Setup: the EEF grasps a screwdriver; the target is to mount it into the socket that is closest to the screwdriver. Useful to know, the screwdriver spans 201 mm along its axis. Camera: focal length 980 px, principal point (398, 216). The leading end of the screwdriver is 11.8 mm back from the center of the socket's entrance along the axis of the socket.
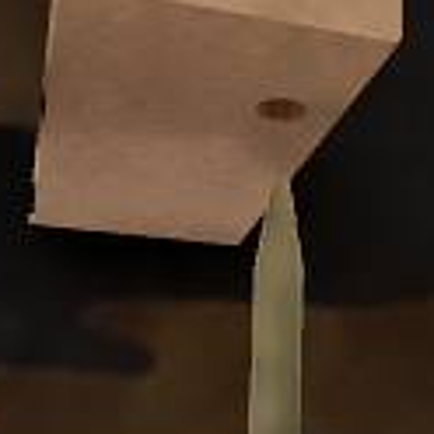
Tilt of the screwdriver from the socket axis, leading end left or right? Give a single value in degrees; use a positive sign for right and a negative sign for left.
-1.1
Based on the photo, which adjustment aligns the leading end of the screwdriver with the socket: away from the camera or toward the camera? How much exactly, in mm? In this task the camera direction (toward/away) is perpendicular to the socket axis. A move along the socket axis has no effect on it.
4.6 mm away
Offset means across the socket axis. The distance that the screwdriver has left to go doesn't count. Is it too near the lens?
Yes
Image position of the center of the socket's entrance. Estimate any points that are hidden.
(281, 110)
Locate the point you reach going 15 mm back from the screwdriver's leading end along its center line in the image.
(279, 290)
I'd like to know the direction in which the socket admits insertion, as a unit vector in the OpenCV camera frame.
[0.00, -0.95, 0.32]
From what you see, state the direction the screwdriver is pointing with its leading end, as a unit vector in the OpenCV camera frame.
[-0.02, -0.96, 0.28]
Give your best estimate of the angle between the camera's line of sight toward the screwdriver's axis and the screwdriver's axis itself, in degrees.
71.2
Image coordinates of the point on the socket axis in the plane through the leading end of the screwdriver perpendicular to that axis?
(278, 189)
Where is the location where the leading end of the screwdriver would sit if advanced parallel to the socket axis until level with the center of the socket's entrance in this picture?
(284, 95)
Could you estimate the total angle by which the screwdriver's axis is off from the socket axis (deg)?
2.3
